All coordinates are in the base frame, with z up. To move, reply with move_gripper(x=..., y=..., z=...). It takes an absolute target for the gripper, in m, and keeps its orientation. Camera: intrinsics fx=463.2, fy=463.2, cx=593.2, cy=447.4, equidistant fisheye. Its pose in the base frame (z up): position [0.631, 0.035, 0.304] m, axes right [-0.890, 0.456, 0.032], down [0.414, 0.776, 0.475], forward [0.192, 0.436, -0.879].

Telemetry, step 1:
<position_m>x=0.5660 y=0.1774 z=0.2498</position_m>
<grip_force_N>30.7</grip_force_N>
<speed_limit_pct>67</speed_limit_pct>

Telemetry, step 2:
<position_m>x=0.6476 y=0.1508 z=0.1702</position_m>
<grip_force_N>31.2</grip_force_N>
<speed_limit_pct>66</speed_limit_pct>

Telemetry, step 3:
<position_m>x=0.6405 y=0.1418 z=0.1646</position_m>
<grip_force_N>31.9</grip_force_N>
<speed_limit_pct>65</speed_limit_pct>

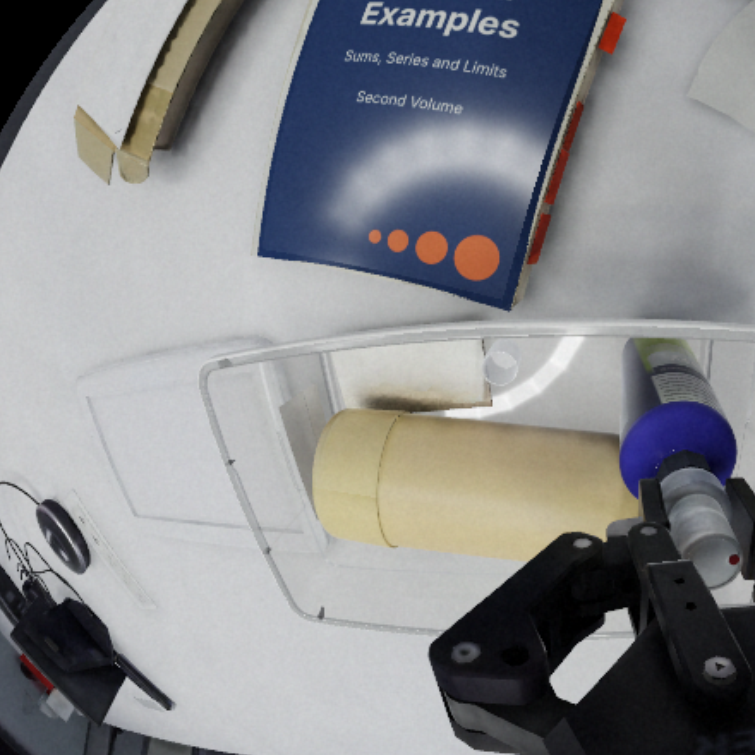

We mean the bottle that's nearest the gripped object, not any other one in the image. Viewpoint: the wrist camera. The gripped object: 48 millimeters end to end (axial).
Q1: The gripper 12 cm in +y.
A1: move_gripper(x=0.6405, y=0.2618, z=0.1646)
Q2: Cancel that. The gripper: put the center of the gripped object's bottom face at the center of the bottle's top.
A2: move_gripper(x=0.6387, y=0.1400, z=0.1599)
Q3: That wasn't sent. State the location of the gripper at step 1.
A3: x=0.5660 y=0.1774 z=0.2498
